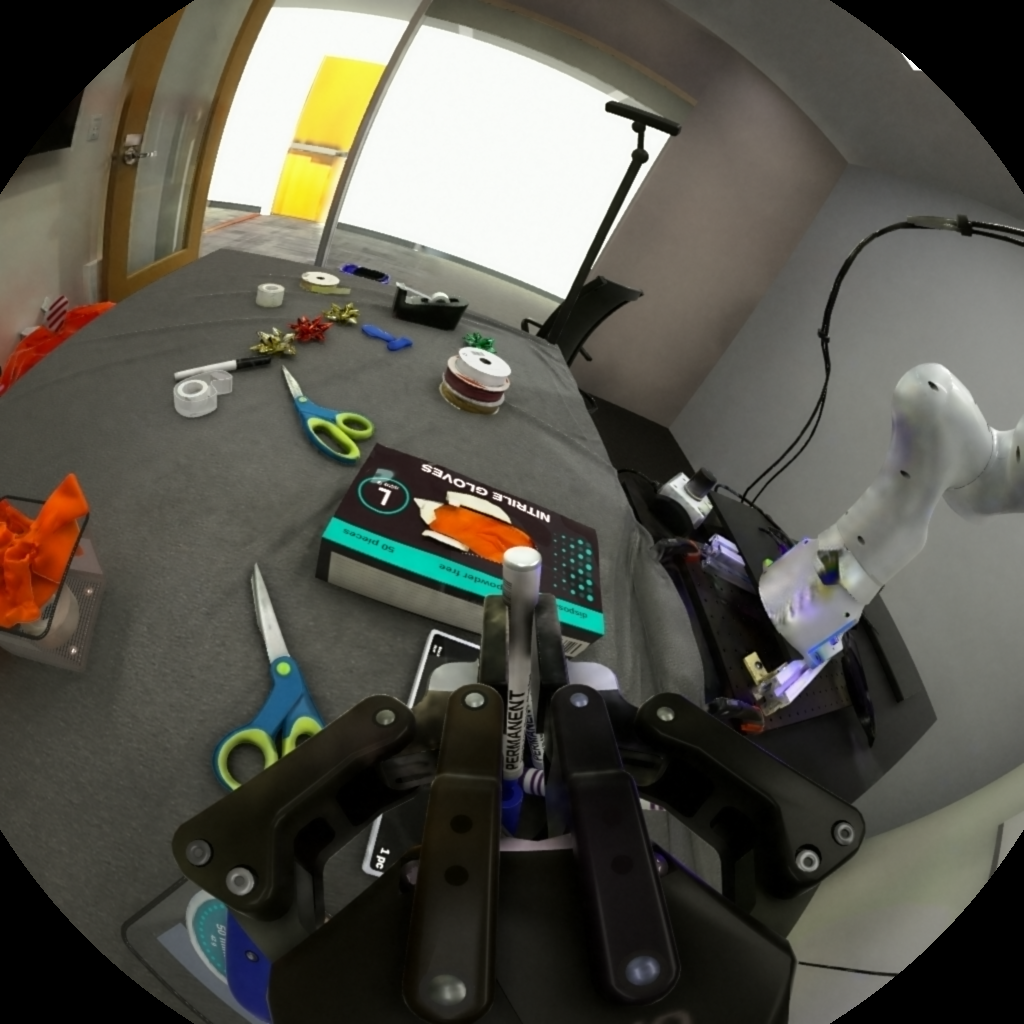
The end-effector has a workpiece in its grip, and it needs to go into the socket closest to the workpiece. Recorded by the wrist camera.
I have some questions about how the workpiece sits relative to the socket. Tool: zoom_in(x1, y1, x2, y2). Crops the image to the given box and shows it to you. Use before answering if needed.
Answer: zoom_in(460, 730, 560, 830)
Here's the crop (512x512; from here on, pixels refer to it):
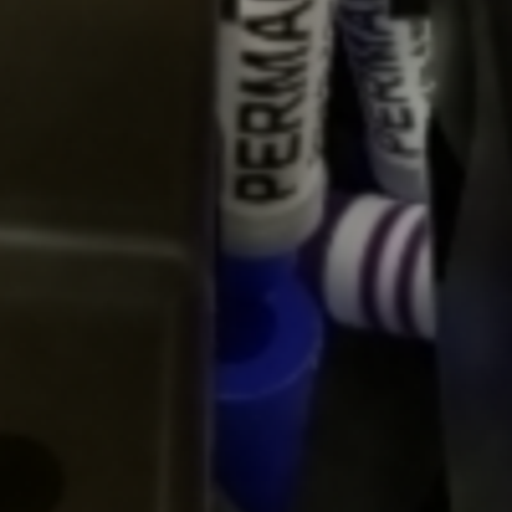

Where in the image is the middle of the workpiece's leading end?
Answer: [248, 302]

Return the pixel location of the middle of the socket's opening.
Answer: [227, 323]

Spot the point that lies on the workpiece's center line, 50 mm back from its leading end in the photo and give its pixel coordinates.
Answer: [265, 48]

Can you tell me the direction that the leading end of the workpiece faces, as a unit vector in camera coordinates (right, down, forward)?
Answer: [-0.03, 0.89, 0.45]

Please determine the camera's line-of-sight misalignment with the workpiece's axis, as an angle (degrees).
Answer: 25°

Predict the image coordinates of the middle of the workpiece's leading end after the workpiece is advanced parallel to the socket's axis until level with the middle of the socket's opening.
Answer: [245, 341]

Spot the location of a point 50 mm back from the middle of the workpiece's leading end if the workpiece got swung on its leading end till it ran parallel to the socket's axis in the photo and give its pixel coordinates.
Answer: [274, 1]

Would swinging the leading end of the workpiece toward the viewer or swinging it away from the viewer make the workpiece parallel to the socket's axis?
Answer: Toward

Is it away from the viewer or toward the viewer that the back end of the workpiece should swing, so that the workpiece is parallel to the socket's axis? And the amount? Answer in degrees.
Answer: Away, 6°

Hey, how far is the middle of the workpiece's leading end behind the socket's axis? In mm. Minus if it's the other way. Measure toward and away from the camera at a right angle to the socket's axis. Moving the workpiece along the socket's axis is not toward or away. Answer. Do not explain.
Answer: -2

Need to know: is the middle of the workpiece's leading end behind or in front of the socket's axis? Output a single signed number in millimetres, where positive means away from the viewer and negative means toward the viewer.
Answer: -2
